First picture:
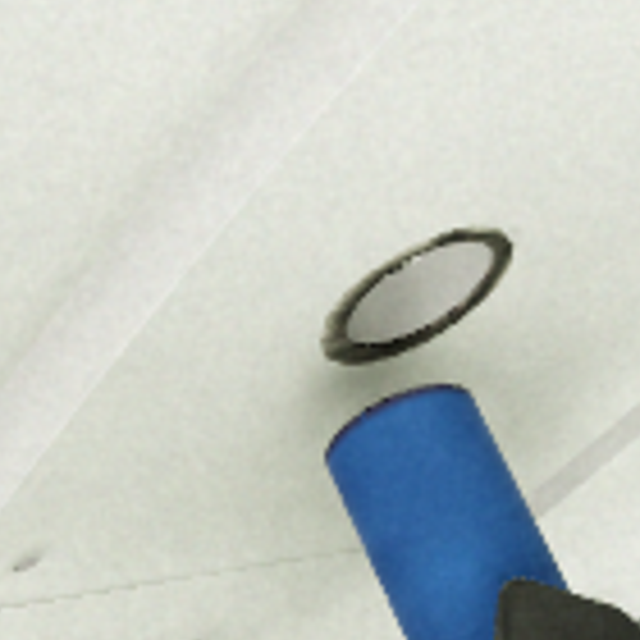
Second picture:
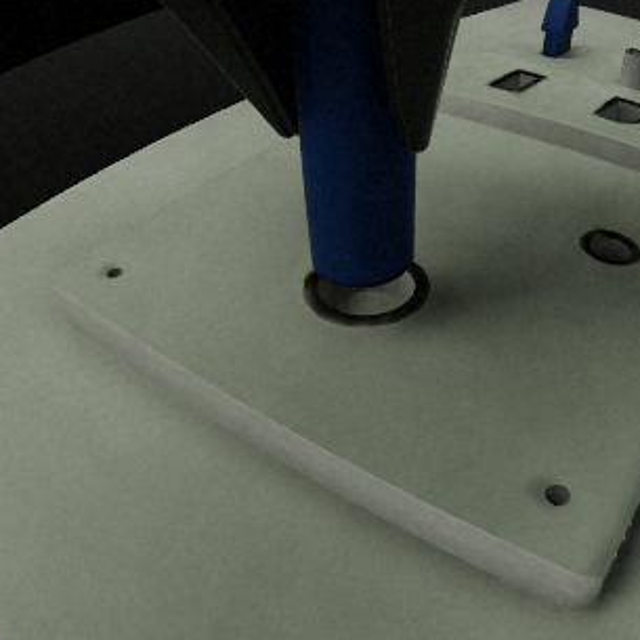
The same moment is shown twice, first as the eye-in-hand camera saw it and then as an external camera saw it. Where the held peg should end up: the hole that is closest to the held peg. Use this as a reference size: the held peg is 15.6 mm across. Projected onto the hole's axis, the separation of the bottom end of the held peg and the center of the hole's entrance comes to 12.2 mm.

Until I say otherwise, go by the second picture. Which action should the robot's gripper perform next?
Tilt the held peg's tail end 5° farther from the camera, pivoting on its leading end. Shift the held peg 9 mm farther from the camera. Then push it straight in.
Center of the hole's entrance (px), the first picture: (421, 297)
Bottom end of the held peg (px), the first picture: (397, 426)
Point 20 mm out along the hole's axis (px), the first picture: (520, 456)
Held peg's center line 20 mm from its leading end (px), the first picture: (484, 608)
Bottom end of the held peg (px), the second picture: (362, 256)
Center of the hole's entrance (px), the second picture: (366, 284)
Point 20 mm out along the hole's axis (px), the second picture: (364, 181)
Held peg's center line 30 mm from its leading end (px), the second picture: (357, 72)
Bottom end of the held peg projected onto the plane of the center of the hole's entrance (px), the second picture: (364, 318)
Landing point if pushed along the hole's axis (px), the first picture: (339, 328)
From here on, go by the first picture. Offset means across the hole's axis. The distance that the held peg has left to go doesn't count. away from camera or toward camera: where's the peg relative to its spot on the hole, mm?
toward camera, 4 mm
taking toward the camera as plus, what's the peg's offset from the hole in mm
+4 mm
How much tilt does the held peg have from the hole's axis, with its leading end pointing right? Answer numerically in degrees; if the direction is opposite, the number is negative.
5
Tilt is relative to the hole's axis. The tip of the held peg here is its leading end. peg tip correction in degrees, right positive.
-5
